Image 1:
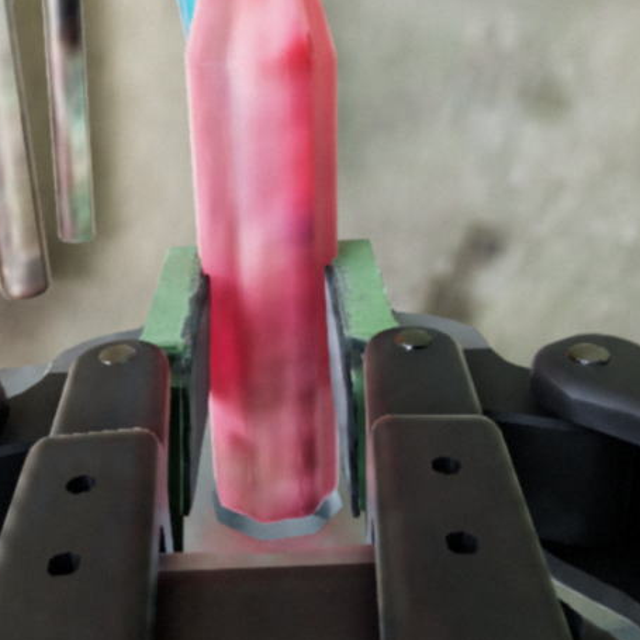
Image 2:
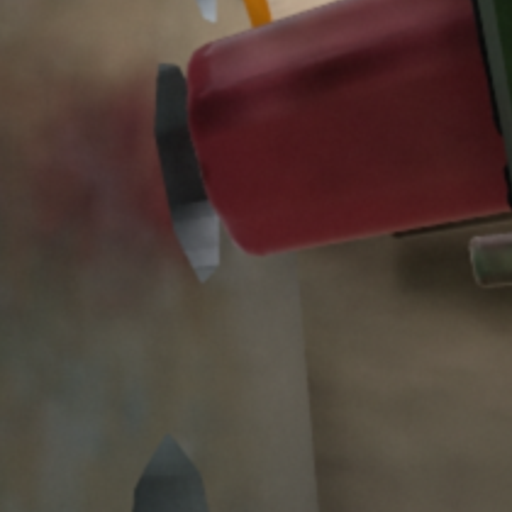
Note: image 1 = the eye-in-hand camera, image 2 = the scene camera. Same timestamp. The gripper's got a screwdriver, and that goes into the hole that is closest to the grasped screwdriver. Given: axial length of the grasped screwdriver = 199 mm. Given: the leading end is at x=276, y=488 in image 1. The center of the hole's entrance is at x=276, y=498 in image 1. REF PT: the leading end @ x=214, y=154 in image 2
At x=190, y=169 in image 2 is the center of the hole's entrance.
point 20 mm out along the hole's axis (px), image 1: x=273, y=403
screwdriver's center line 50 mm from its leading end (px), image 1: x=264, y=240
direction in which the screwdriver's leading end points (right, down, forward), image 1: [0.04, 0.94, 0.33]
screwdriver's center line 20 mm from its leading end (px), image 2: x=419, y=101
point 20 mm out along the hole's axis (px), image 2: x=389, y=133
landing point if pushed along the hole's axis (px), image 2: x=186, y=159
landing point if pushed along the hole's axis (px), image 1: x=276, y=502
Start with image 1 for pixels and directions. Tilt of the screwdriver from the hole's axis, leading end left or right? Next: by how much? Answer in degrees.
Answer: right, 1°
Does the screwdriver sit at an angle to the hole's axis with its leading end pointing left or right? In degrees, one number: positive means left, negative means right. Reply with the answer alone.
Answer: -1
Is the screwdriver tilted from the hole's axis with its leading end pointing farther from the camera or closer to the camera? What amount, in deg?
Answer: farther, 4°
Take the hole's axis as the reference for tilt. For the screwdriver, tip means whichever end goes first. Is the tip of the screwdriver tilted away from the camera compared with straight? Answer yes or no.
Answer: yes
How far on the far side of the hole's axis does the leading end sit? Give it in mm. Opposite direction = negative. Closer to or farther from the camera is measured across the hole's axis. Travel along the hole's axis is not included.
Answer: -2
